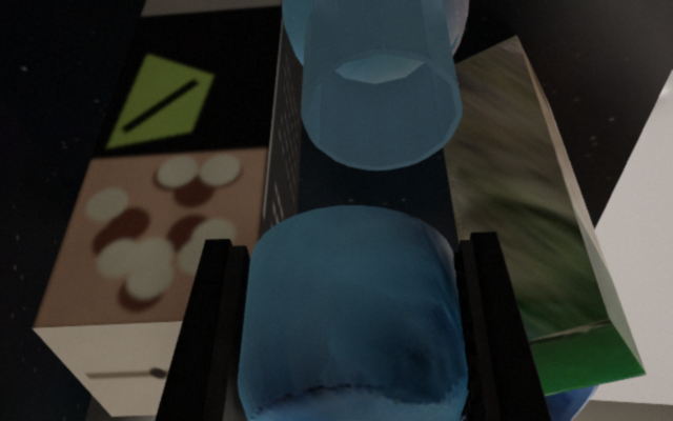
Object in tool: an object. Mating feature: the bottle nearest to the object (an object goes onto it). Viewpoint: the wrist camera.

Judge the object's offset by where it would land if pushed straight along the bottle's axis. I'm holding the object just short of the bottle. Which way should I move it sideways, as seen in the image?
Right.

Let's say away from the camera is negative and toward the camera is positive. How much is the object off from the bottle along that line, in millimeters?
-12.7 mm

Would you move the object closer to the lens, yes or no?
Yes

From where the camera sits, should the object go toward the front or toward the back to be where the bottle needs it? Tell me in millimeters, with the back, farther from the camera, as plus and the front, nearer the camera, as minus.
-12.7 mm
